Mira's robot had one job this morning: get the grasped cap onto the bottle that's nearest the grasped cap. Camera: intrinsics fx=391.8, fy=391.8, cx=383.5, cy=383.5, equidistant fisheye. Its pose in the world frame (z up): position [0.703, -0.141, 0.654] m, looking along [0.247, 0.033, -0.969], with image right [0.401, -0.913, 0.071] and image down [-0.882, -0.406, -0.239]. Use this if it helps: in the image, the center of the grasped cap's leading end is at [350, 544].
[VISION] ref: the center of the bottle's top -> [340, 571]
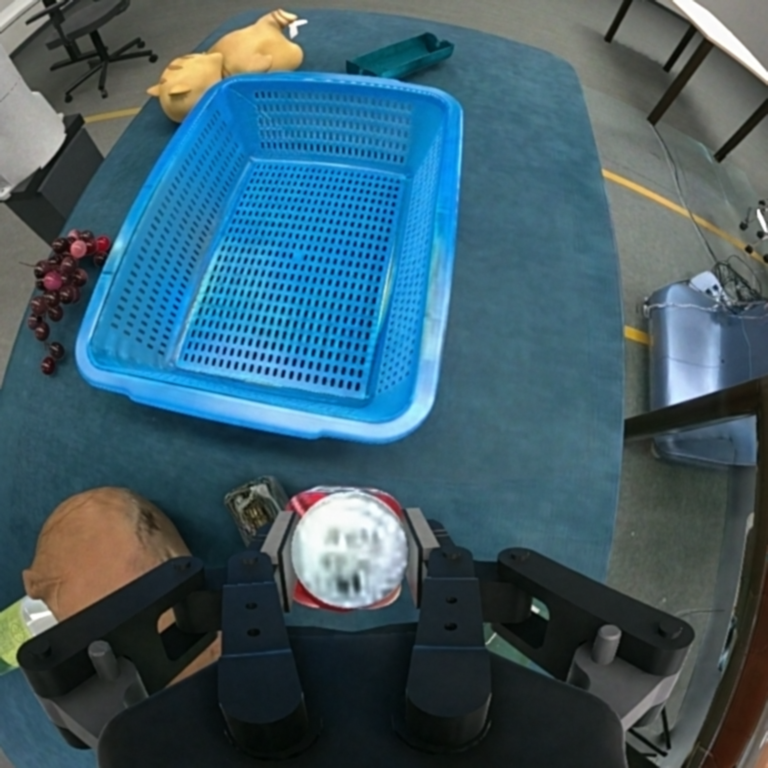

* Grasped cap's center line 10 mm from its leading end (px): [350, 550]
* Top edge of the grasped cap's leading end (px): [350, 491]
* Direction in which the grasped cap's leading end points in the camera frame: [-0.07, 0.22, 0.97]
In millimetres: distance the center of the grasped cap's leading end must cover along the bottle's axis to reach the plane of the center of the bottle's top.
Unclear from nearly end-on: roughly 0 to 16 mm. A side view would settle it.
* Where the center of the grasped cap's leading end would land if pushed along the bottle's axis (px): [351, 542]
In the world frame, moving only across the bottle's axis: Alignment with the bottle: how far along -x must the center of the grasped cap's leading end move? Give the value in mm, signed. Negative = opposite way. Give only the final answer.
12
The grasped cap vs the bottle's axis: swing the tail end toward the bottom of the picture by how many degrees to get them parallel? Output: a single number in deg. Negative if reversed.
-1
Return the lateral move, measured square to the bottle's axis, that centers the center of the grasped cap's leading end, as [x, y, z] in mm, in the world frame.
[-12.4, -0.9, 0.0]
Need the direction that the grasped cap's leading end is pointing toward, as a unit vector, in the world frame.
[0.02, 0.01, -1.00]
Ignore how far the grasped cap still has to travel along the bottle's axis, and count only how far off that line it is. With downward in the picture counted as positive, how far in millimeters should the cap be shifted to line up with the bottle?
+12 mm
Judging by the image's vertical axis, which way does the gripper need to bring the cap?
Down
